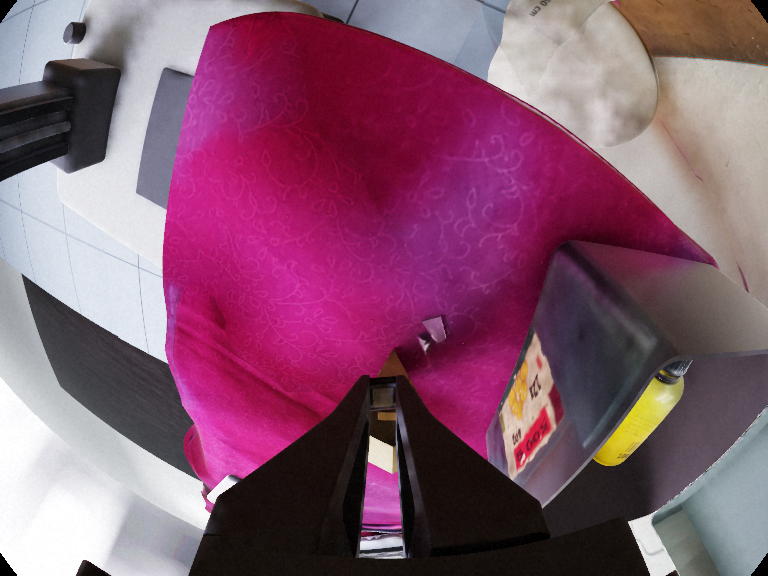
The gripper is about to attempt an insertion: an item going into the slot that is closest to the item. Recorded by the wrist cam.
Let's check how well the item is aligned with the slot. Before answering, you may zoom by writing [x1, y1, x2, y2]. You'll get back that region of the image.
[320, 350, 420, 450]
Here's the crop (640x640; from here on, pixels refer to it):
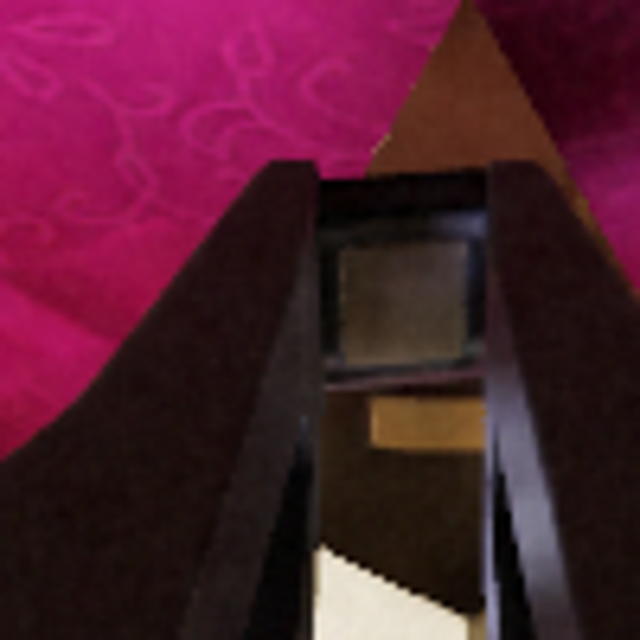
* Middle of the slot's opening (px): (467, 424)
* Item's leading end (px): (402, 369)
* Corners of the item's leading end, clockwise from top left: (311, 357), (487, 343), (493, 379), (314, 394)
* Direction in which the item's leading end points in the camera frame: [0.01, 0.86, 0.50]
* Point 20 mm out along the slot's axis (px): (470, 207)
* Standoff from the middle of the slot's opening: 3.0 mm
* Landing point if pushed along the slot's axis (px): (402, 398)
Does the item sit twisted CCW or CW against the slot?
It sits twisted 7° CCW.
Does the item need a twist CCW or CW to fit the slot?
It needs a 7° twist CW.
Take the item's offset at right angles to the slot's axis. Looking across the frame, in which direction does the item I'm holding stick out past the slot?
To the left.
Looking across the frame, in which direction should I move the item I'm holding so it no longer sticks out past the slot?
To the right.
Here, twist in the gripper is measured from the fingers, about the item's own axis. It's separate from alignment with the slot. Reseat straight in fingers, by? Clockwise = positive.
+7°
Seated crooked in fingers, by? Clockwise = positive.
-7°
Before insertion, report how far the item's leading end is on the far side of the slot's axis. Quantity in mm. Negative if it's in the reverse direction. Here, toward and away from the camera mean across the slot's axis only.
2.0
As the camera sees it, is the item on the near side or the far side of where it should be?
the far side
